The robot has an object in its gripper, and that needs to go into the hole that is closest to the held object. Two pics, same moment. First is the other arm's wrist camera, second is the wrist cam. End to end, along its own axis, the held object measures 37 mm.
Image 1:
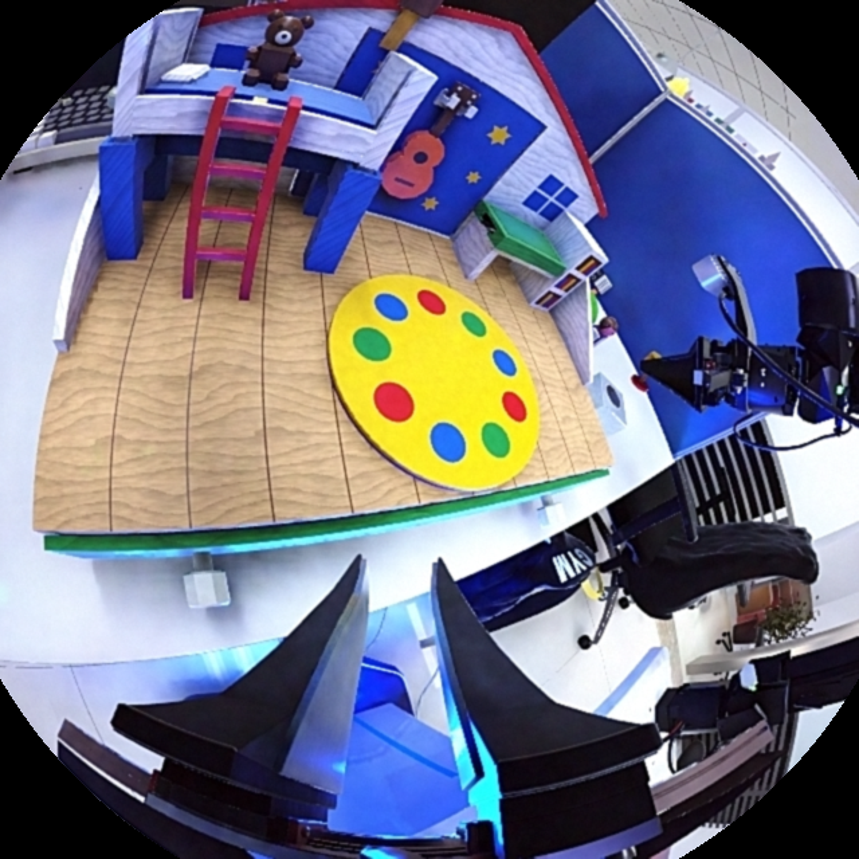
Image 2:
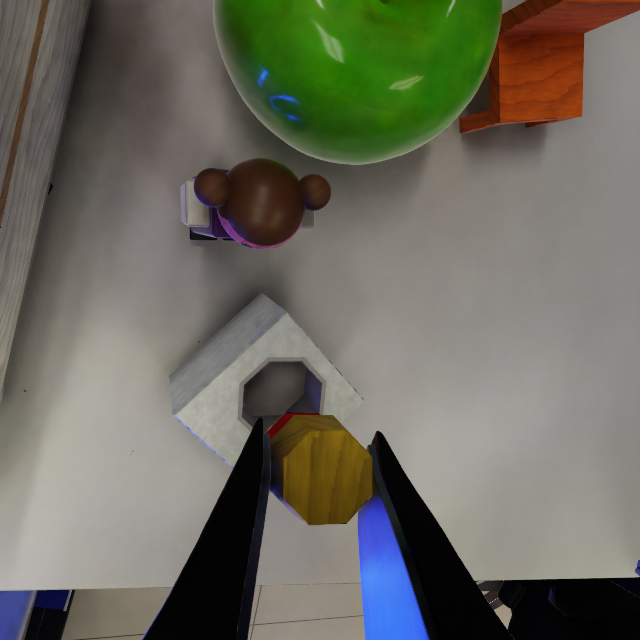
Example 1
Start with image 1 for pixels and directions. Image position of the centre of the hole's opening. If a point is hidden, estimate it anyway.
(613, 396)
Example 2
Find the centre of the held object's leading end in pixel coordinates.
(638, 384)
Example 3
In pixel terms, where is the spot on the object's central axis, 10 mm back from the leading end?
(644, 377)
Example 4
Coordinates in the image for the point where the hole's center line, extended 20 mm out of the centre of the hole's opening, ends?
(628, 388)
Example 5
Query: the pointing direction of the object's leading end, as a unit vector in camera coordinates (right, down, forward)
[-0.25, 0.63, 0.74]
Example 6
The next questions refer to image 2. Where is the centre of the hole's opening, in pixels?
(282, 399)
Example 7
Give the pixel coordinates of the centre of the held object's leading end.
(299, 451)
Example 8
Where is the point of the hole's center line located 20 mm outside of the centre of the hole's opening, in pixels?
(299, 424)
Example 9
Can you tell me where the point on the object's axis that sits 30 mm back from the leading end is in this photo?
(321, 470)
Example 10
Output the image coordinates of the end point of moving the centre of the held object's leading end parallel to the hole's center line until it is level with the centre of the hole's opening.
(272, 406)
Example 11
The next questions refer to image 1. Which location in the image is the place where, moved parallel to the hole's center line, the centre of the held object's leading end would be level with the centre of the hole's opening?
(613, 398)
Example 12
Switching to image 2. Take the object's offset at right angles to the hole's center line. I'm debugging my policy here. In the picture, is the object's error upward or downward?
Downward
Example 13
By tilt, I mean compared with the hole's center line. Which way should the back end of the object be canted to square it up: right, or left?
It should be canted right.
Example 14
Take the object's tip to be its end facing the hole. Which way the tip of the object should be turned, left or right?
It should be turned to the left.
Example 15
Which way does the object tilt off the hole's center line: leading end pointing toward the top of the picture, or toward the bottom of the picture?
down
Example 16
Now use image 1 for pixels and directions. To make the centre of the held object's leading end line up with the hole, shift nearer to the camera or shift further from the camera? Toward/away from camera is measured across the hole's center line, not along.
further
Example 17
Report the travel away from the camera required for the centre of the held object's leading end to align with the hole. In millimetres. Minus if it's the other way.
3.6
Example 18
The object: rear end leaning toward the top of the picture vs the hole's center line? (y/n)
yes
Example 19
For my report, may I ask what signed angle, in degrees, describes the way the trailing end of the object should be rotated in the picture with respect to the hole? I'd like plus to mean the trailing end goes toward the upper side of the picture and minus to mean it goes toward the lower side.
-19°
